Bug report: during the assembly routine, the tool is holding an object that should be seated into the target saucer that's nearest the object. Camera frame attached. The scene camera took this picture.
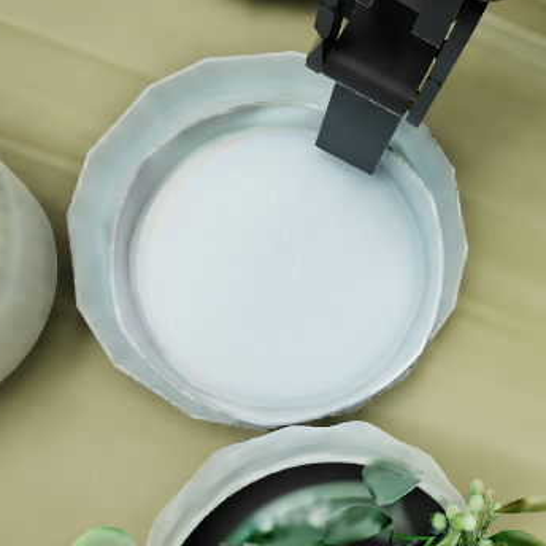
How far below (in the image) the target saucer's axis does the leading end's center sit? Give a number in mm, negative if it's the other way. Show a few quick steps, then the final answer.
Leading end at x=283, y=264, target saucer at x=278, y=232
Gap along the axis ≈ 1.6 mm
Pushed straight in, it lands at x=283, y=265
Its miss has a component of 32.5 px toward the bottom of the picture
Scale that way ≈ 2.76 px/mm
Offset = 32.5 / 2.76 = 11.8 mm
Answer: 11.8

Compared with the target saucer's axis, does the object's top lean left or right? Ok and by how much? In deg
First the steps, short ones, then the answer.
Leading end at x=283, y=264
10 mm back along its center line: x=284, y=260
If it were straight, that would be at x=284, y=260
The difference has a component of 0.6 px right
At about 3.01 px/mm, that's 0.6 / 3.01 = 0.2 mm
Its top leans asin(0.2 / 10) = 1° that way, so its leading end points left
Answer: Right, 1 degree

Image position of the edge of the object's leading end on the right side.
x=424, y=270

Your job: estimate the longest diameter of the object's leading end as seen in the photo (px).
295 px

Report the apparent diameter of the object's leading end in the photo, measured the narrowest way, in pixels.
278 px

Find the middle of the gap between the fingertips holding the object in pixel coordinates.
x=355, y=138

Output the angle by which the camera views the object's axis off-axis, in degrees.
9 degrees

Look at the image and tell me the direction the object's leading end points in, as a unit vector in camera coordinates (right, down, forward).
[-0.26, 0.15, 0.95]
